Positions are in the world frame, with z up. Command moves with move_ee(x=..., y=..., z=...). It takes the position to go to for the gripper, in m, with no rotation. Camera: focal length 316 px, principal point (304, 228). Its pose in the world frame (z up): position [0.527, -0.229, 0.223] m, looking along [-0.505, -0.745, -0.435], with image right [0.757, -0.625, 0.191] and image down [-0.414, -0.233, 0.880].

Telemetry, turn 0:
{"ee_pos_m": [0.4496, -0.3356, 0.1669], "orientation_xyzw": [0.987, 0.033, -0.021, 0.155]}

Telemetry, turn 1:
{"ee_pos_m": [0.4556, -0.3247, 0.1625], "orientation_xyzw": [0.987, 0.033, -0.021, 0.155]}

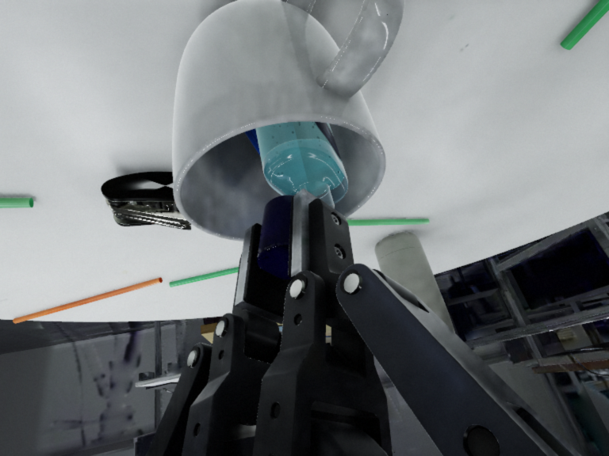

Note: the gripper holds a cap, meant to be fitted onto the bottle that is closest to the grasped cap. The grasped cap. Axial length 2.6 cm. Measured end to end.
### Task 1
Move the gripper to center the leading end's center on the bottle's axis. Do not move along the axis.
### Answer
move_ee(x=0.4643, y=-0.3330, z=0.1625)
